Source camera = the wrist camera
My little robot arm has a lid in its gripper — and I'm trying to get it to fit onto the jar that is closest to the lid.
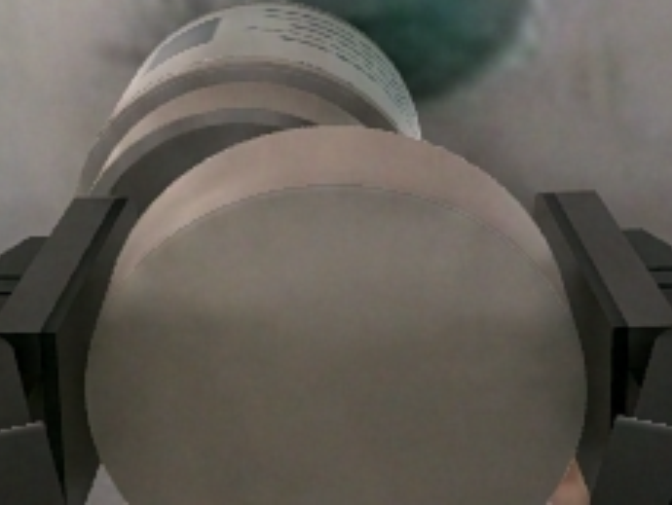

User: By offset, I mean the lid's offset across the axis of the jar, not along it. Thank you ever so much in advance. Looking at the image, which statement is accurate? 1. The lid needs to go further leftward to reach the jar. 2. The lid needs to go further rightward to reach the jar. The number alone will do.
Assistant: 1

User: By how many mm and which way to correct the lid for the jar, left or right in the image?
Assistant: 11.3 mm left

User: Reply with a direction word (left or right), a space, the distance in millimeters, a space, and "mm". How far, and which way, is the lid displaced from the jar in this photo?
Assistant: right 11.3 mm

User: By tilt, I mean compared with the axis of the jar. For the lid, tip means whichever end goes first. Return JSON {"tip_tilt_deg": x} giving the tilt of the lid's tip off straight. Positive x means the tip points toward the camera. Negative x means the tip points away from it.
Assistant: {"tip_tilt_deg": 8}

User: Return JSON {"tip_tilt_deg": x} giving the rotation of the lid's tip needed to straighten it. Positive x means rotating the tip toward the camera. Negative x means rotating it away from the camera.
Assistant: {"tip_tilt_deg": -8}

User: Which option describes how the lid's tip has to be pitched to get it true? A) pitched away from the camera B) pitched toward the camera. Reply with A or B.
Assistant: A
